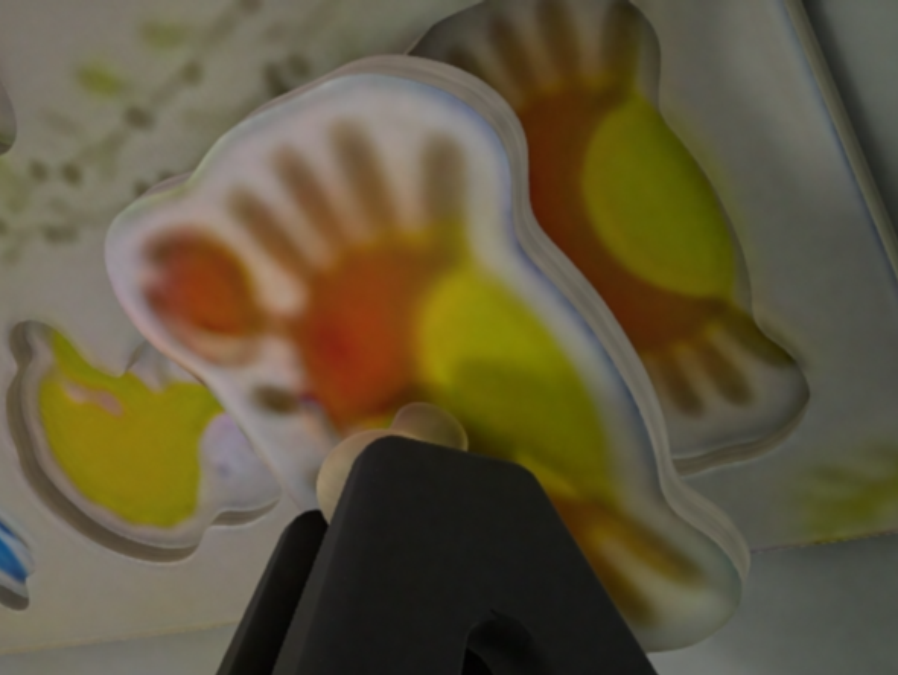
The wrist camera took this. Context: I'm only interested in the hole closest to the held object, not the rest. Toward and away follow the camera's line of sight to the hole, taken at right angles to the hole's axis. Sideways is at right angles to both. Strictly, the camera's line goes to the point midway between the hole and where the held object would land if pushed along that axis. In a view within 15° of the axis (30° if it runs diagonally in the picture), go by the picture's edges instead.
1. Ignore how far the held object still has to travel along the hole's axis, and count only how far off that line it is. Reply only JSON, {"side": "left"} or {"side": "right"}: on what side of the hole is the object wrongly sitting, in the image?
{"side": "left"}
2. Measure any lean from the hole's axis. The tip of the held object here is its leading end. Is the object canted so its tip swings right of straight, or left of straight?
Left
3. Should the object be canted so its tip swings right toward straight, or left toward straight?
Right
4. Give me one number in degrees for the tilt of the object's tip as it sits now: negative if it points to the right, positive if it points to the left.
+2°
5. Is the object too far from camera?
No
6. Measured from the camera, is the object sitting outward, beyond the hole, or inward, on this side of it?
Inward
